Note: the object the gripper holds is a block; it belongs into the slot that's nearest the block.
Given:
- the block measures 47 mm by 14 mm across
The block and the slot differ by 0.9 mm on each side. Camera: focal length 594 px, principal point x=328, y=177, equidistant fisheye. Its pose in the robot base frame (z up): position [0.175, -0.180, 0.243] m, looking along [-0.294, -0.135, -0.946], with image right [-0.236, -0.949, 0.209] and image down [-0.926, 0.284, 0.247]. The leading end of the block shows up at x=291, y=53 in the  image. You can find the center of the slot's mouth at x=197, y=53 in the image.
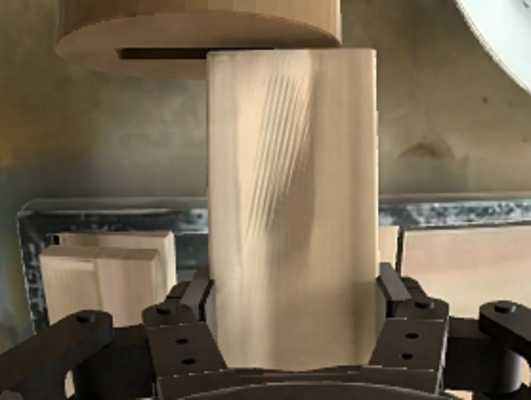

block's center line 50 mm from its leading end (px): x=293, y=229
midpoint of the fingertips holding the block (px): x=295, y=300
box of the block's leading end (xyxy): [205, 48, 375, 60]
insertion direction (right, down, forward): [-0.02, -1.00, 0.02]
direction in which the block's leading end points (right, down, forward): [-0.02, -1.00, -0.01]
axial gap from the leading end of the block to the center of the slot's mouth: 0.25 cm
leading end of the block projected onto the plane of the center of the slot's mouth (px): x=291, y=45
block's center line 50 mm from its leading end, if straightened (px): x=293, y=230
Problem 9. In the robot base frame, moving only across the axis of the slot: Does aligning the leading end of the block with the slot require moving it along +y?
yes
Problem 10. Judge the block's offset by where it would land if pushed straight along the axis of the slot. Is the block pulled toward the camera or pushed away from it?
pulled
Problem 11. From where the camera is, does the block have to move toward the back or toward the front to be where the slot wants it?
back
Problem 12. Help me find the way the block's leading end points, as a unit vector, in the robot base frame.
[0.93, -0.27, -0.24]
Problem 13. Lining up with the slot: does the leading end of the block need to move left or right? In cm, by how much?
left, 2.76 cm
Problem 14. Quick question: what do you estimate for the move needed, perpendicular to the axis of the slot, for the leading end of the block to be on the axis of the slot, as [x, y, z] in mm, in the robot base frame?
[4.4, 26.7, -11.8]
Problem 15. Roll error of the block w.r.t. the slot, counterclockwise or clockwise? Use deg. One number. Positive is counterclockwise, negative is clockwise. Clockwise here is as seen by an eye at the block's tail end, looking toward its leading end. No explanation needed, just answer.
10
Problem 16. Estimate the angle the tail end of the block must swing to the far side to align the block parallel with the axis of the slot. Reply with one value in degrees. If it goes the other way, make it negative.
-2
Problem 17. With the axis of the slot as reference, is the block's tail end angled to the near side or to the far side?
far side
